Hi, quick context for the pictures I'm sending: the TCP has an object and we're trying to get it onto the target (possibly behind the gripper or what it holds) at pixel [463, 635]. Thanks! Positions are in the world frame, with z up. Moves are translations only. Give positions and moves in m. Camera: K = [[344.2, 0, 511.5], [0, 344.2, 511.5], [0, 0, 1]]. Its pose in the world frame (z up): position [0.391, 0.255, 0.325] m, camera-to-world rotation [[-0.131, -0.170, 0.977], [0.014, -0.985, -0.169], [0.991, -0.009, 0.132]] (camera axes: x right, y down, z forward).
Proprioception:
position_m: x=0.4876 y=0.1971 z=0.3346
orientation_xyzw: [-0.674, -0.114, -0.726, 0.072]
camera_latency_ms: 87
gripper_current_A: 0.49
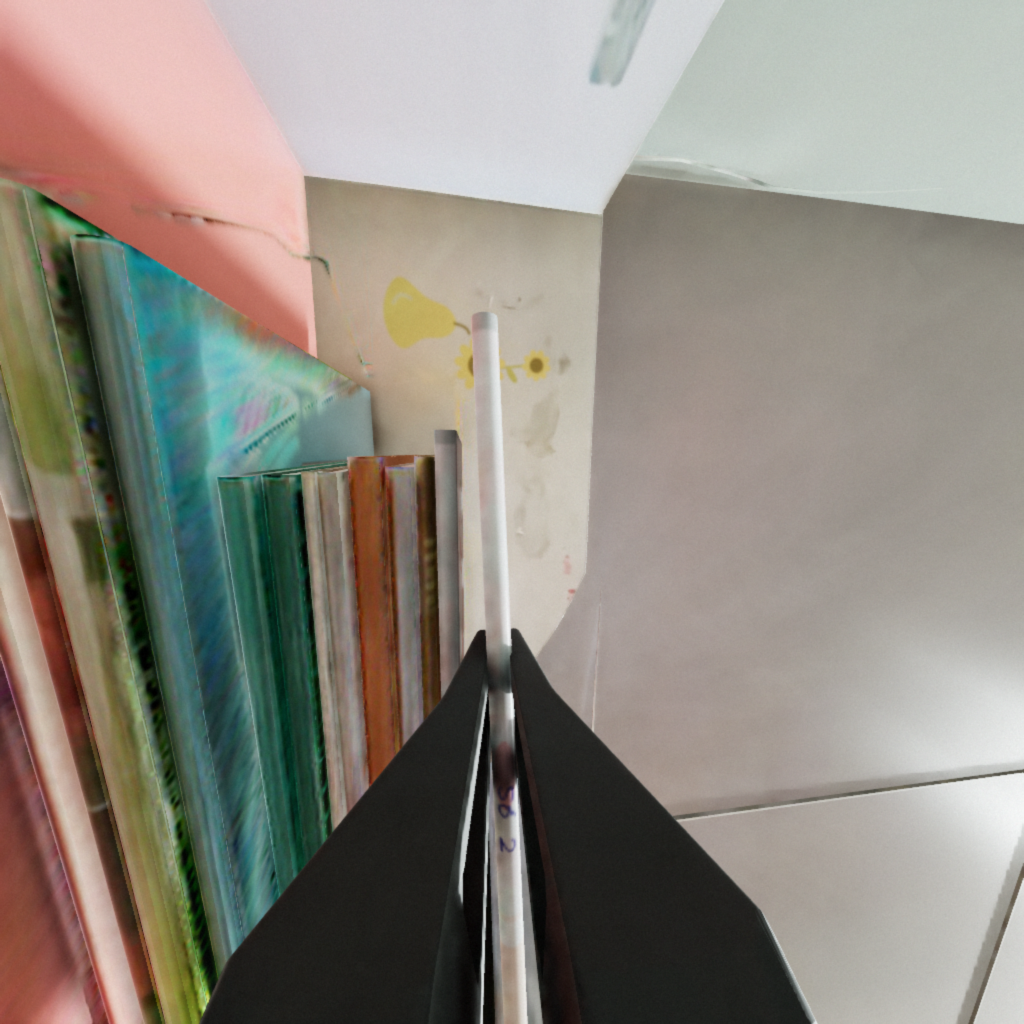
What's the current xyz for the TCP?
x=0.4876 y=0.1971 z=0.3346
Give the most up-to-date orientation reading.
[-0.674, -0.114, -0.726, 0.072]
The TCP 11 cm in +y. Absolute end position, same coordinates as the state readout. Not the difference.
x=0.4876 y=0.3071 z=0.3346
